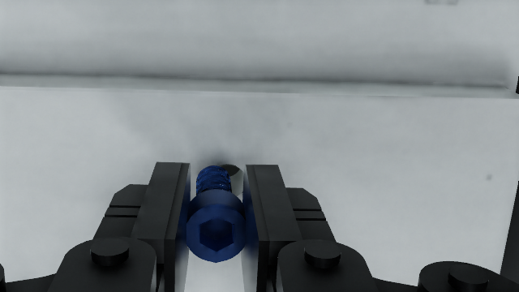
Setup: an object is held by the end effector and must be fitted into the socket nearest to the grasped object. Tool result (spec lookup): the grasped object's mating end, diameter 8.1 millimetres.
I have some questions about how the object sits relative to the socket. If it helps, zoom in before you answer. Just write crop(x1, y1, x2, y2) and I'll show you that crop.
crop(140, 130, 250, 240)
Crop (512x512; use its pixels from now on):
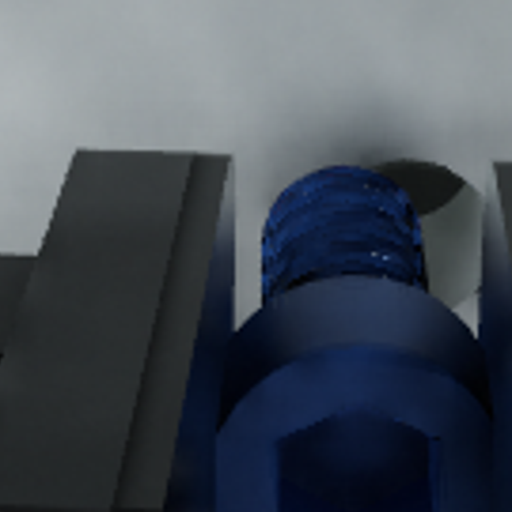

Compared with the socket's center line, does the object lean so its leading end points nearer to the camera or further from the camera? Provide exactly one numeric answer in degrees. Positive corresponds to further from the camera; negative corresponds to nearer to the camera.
0

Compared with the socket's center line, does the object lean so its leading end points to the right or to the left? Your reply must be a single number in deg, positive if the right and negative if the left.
0

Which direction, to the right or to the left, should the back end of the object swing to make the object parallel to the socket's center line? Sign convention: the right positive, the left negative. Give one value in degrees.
0

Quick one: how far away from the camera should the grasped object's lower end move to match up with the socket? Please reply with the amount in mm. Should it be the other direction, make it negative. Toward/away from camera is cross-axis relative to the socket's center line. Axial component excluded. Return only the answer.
1.6

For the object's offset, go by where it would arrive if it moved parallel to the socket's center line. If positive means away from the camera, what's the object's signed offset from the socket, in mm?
-1.6 mm
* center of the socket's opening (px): (407, 242)
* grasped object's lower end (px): (341, 235)
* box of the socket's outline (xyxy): [322, 161, 491, 320]
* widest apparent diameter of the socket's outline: 172 px
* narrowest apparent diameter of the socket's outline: 157 px
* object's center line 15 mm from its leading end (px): (349, 355)
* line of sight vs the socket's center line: 22 deg
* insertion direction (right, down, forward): [-0.09, -0.32, 0.94]
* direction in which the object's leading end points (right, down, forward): [-0.10, -0.32, 0.94]
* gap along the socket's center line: 2.3 mm
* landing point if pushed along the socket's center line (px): (341, 218)
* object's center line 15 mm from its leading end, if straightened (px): (347, 357)
